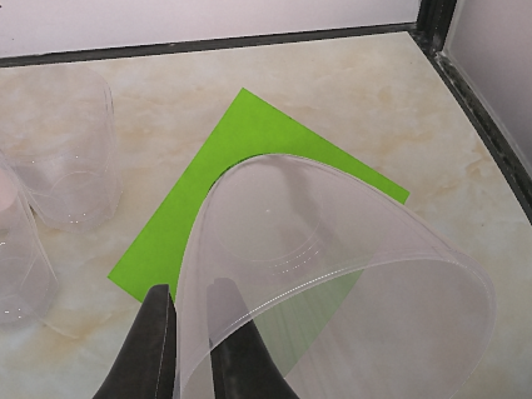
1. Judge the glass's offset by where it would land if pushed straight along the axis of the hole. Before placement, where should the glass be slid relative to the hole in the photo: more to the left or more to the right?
It should be slid more to the right.
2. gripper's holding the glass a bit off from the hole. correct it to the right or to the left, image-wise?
to the right
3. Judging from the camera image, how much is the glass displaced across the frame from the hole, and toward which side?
2.5 mm toward the left
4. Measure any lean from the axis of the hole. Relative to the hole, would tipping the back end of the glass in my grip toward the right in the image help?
No
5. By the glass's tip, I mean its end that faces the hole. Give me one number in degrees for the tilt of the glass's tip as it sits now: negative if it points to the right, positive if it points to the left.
+8°
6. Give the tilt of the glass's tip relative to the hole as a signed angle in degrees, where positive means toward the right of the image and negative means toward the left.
-8°
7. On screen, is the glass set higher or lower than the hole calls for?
higher
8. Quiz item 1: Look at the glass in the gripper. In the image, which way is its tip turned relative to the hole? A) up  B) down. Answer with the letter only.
A
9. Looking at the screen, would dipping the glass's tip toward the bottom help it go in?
Yes
